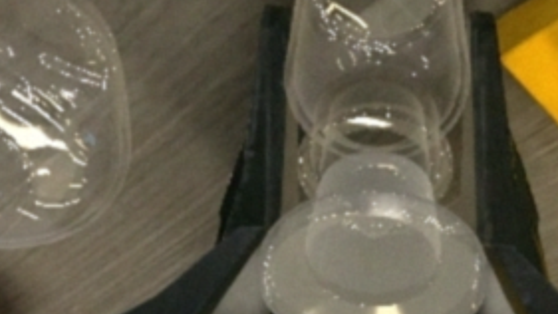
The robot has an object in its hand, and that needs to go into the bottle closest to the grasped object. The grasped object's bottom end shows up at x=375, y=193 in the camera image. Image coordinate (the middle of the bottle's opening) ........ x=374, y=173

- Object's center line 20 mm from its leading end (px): x=372, y=275
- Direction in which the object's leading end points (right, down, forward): [0.04, -0.64, 0.77]
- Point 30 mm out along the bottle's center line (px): x=372, y=284
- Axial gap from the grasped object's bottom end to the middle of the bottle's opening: 17.7 mm
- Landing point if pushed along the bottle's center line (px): x=376, y=133
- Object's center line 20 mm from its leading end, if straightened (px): x=373, y=276
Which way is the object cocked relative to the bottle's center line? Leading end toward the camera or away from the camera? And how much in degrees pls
Away, 1°
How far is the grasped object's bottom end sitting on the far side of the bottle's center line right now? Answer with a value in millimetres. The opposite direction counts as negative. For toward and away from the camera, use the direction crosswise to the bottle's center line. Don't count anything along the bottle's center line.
-11.3
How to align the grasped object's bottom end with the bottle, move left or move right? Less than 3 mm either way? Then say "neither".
neither
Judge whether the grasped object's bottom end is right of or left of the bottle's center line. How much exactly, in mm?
Right, 0.3 mm
